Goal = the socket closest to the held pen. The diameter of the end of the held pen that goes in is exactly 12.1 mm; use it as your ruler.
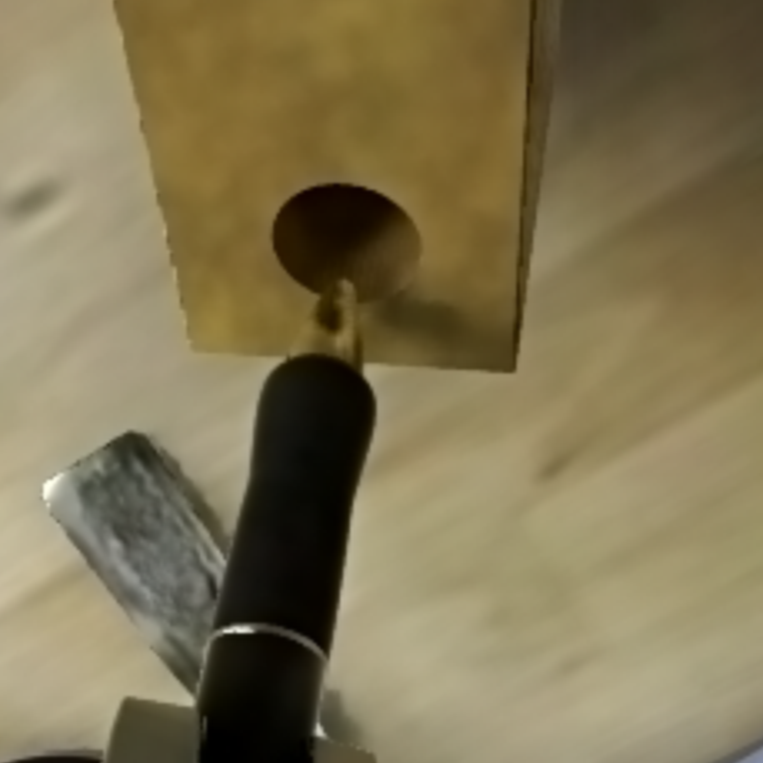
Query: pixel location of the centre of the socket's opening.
(346, 246)
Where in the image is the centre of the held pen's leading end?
(341, 287)
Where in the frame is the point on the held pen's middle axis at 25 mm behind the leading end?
(304, 474)
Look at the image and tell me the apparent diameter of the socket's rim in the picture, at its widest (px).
153
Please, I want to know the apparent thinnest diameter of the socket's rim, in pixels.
116
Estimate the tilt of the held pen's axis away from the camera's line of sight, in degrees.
46
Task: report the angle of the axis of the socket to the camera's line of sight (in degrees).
44
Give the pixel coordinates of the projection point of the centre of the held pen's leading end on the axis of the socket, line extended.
(345, 252)
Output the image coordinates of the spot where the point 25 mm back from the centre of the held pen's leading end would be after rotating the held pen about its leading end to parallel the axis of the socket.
(303, 474)
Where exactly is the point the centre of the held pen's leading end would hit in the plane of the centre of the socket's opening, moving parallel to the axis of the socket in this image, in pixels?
(343, 280)
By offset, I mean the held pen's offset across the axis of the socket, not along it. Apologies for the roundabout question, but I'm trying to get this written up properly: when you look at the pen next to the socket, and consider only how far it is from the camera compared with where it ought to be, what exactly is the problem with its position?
It's too far from the camera
